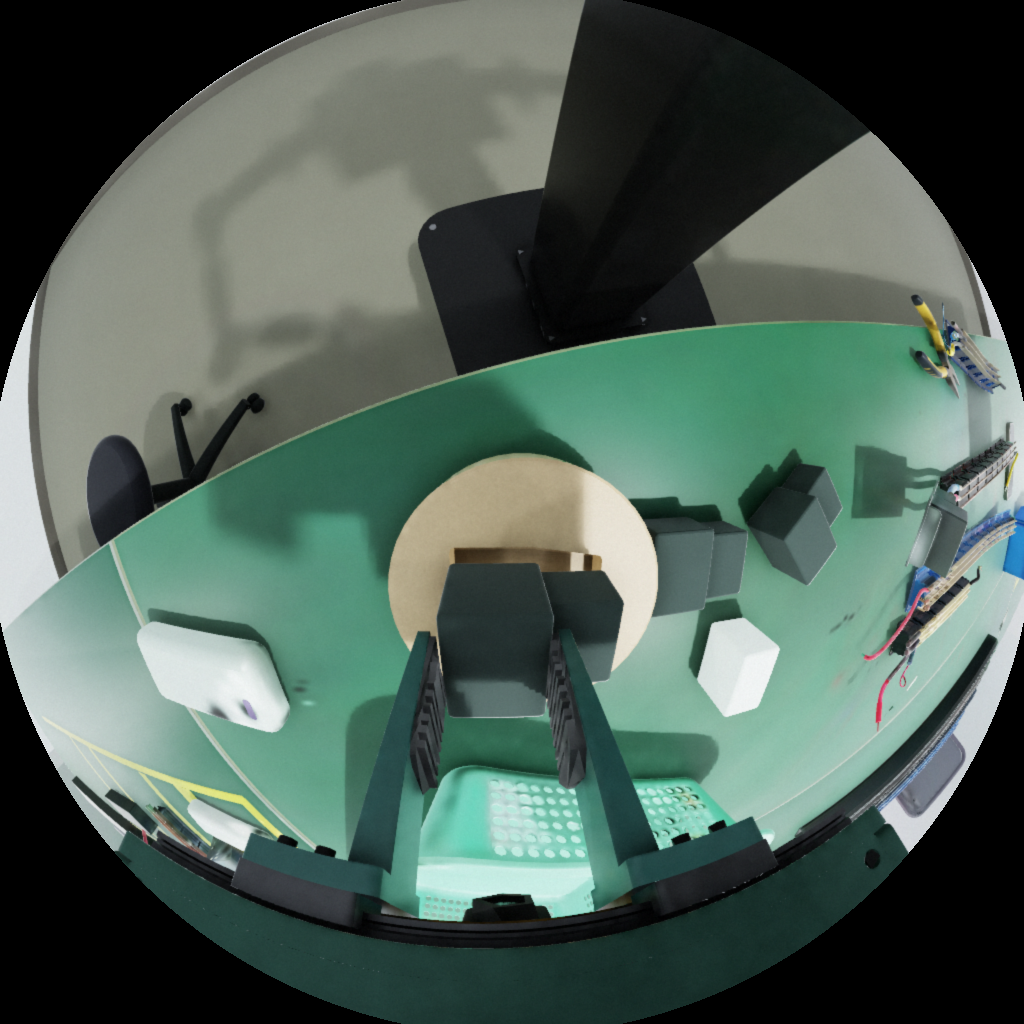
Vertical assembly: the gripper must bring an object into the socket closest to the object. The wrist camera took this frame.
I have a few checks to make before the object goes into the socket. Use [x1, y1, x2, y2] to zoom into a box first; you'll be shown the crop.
[340, 470, 600, 730]
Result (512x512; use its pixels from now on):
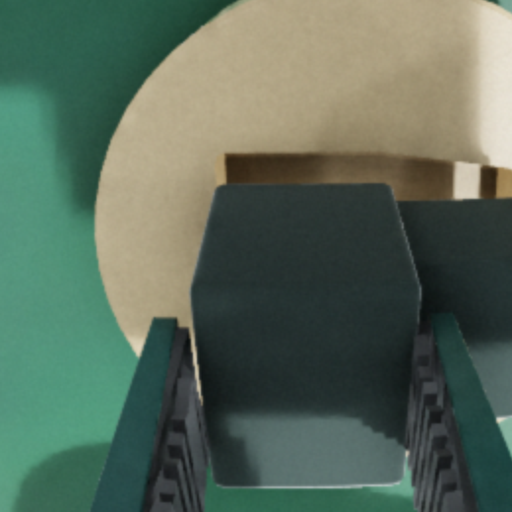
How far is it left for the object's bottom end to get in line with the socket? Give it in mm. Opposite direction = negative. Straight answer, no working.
-0.4
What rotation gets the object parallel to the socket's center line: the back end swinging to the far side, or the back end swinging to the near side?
Near side
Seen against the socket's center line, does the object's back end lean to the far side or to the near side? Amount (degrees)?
5° to the far side
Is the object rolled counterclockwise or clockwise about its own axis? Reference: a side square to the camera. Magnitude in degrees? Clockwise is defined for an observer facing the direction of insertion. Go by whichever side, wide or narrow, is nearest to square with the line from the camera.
10° clockwise
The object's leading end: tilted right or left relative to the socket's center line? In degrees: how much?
0°
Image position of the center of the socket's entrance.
(367, 257)
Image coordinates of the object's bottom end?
(368, 279)
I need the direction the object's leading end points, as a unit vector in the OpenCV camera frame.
[-0.05, -0.28, 0.96]
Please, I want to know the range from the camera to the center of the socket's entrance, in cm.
16.0 cm
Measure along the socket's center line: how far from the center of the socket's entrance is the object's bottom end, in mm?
11.0 mm
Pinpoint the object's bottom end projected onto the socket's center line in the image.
(370, 279)
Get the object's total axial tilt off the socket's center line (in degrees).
5
